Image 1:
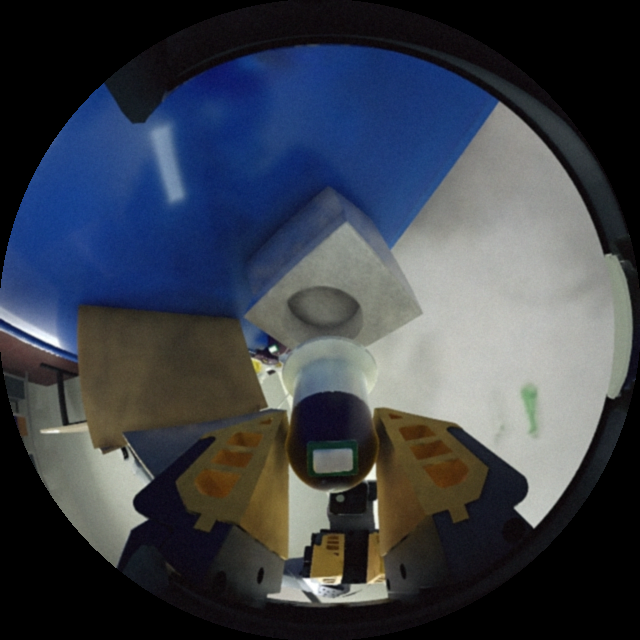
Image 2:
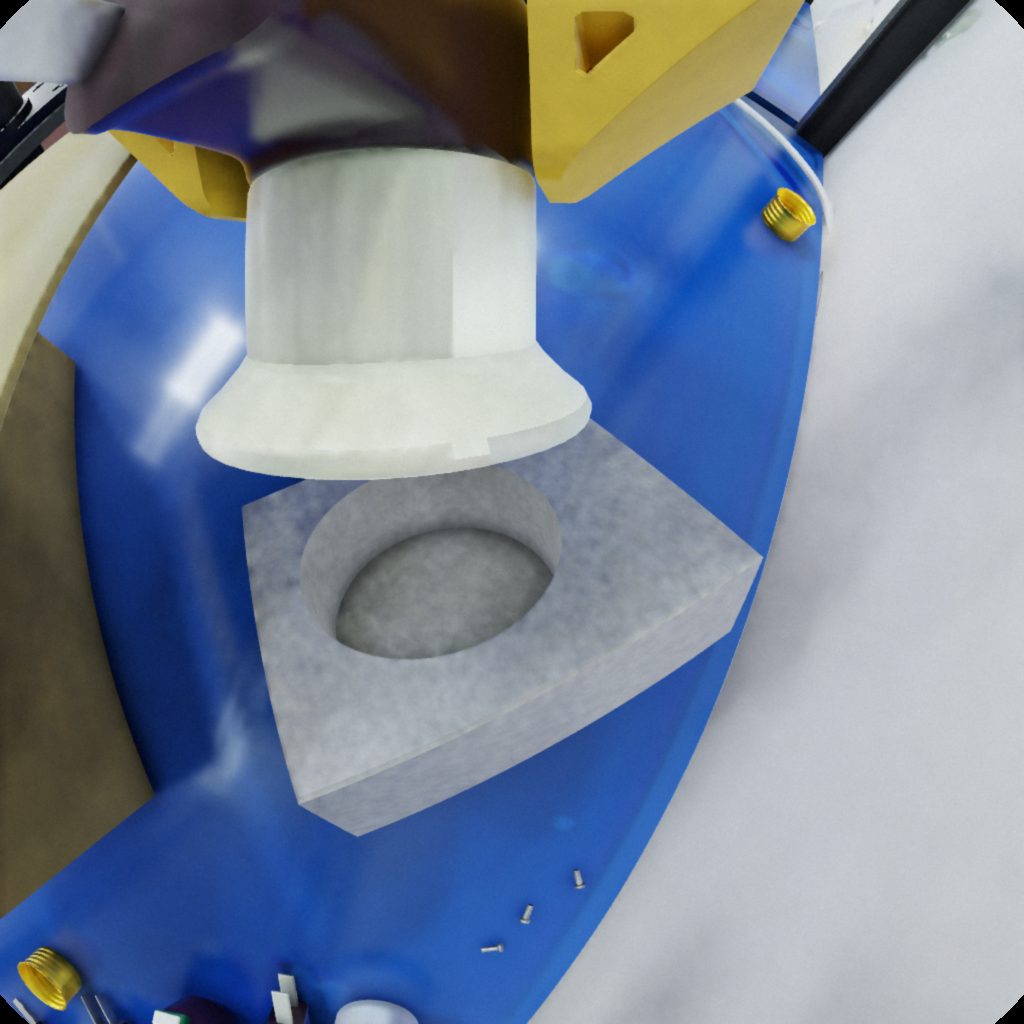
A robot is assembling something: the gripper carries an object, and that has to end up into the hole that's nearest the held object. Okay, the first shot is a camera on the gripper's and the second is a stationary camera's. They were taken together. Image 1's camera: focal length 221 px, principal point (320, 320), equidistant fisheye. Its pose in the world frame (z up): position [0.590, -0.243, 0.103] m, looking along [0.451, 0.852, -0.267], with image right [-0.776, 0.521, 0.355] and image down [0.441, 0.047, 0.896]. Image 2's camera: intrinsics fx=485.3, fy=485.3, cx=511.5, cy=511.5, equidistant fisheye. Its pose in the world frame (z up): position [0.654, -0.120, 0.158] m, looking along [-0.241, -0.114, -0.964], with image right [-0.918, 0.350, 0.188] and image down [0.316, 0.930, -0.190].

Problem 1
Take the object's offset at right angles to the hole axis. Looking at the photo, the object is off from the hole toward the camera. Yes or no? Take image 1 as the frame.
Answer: No
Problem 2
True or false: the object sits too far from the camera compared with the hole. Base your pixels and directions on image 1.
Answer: True
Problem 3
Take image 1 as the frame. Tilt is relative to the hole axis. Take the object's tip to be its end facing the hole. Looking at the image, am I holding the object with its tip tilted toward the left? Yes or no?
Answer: Yes
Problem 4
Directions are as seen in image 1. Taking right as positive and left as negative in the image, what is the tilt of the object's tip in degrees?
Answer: -2°
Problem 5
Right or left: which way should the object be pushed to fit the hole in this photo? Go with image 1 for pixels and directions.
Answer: It should be pushed to the left.
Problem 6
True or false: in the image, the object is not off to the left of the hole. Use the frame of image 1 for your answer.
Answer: True
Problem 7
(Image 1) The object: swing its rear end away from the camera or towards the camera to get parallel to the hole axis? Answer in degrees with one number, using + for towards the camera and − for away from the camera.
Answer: -16
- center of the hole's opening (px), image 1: (321, 321)
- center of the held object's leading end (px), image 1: (329, 376)
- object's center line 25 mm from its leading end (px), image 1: (331, 413)
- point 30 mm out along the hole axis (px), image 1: (318, 361)
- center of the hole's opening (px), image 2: (425, 541)
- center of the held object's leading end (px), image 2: (393, 404)
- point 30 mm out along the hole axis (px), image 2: (387, 397)
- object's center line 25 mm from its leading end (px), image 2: (391, 203)
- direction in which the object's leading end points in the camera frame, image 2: [-0.04, 0.88, 0.47]
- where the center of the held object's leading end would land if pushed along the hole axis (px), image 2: (439, 577)
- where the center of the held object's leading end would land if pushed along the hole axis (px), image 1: (331, 330)
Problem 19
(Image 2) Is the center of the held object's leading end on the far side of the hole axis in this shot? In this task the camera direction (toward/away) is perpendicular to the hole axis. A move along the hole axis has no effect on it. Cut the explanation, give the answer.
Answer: no
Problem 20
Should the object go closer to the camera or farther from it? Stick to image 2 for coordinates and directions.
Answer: Farther
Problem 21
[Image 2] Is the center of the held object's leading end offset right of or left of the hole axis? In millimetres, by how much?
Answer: 1 mm right
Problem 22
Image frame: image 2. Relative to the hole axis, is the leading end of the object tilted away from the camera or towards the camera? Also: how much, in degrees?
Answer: 12° towards
